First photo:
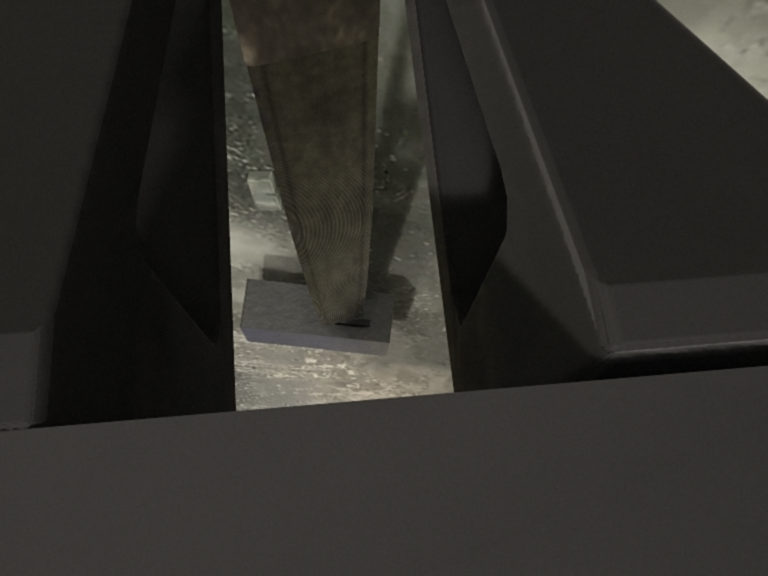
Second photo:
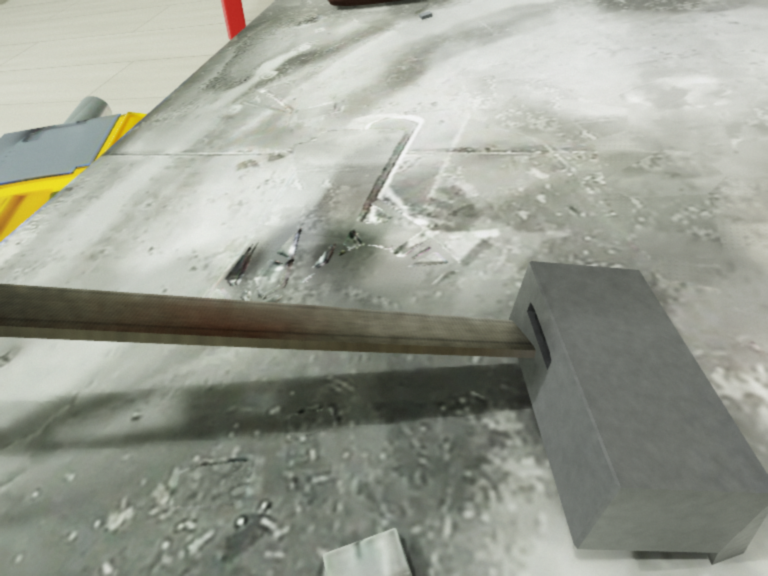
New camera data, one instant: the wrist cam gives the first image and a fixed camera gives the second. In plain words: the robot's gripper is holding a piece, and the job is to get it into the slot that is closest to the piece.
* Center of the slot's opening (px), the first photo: (346, 321)
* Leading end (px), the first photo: (341, 319)
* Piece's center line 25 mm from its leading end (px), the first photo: (340, 304)
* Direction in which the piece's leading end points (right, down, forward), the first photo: [-0.02, 0.26, 0.97]
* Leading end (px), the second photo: (522, 337)
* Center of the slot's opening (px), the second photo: (538, 333)
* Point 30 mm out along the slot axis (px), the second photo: (409, 324)
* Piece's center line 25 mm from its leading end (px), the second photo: (412, 330)
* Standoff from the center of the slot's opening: 4.5 mm
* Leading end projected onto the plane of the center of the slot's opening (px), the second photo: (541, 338)
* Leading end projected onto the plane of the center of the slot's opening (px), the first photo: (342, 321)
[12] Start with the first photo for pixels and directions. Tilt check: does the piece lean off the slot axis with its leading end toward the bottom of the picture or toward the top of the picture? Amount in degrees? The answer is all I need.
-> 0 deg
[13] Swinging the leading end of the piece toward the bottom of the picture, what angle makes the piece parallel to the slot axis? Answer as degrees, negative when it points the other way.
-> 0
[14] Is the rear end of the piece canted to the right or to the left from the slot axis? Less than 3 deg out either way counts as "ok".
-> ok
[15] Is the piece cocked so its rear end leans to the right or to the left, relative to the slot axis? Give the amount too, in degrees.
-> 1 deg left
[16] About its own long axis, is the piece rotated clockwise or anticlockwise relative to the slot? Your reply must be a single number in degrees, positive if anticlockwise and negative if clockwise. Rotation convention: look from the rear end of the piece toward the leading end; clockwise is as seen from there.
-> 21
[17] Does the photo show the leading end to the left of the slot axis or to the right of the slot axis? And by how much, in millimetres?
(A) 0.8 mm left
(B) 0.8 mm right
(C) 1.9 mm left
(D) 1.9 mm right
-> C
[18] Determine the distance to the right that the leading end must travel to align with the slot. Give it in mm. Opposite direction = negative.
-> 1.9
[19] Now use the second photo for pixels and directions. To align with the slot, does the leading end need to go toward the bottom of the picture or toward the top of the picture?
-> Up
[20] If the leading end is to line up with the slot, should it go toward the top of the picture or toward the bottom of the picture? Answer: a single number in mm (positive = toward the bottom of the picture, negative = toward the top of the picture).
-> -1.1
